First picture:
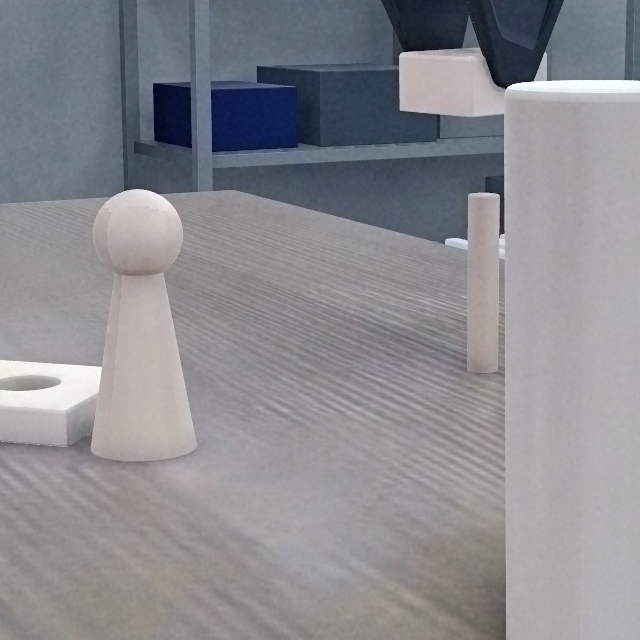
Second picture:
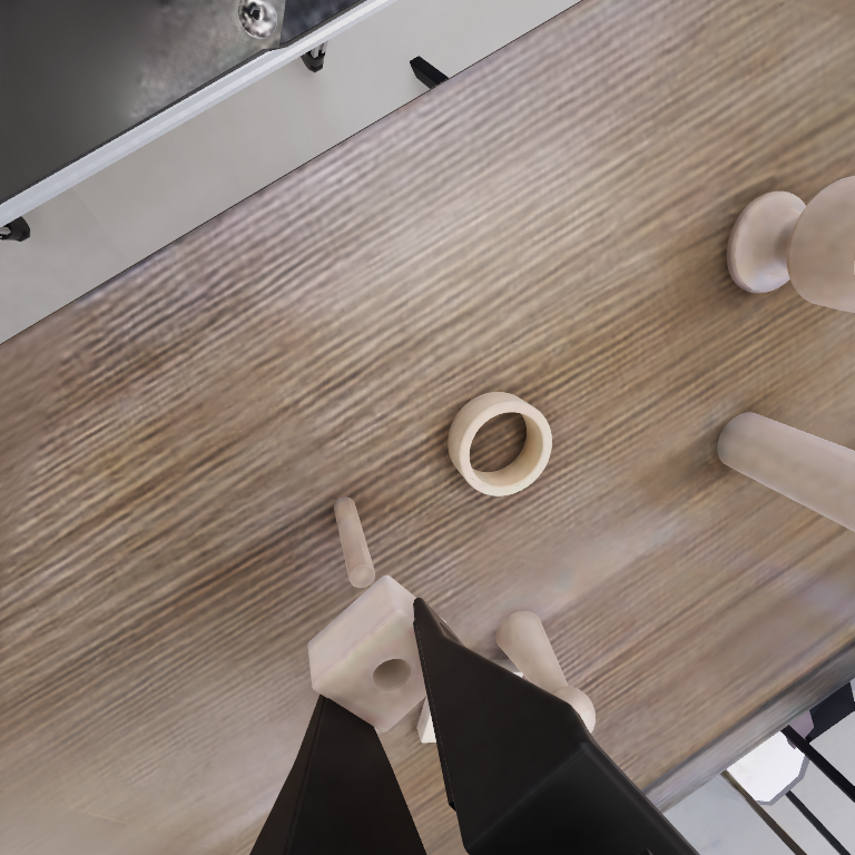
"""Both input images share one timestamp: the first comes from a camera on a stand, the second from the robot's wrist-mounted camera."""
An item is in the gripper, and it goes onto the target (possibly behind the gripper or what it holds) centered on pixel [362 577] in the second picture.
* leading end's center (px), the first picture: [473, 110]
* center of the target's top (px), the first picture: [483, 194]
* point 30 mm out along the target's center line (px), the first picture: [485, 84]
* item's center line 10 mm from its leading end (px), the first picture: [473, 73]
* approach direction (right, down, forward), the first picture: [0.01, 0.98, 0.19]
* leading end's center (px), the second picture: [379, 633]
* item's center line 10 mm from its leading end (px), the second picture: [386, 659]
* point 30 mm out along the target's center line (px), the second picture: [378, 642]
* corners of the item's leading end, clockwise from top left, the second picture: [304, 644], [385, 571], [447, 622], [373, 690]
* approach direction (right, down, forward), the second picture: [-0.26, -0.32, 0.91]
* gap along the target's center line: 23.1 mm
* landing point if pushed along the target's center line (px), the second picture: [366, 585]
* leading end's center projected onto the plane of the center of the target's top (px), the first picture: [472, 194]

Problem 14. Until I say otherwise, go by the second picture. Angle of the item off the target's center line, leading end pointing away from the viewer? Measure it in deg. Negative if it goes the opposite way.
-1

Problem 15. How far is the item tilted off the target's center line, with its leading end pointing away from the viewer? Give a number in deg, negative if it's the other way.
-1

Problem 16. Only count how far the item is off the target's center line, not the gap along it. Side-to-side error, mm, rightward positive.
0.7 mm

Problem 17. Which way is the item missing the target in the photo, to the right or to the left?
It's missing it to the right.

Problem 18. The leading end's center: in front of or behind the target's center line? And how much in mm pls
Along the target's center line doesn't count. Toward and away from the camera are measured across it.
3.4 mm behind

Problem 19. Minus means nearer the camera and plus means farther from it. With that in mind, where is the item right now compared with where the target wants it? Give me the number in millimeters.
+3.4 mm

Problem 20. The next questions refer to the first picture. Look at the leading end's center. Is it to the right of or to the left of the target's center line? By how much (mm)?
3.1 mm left
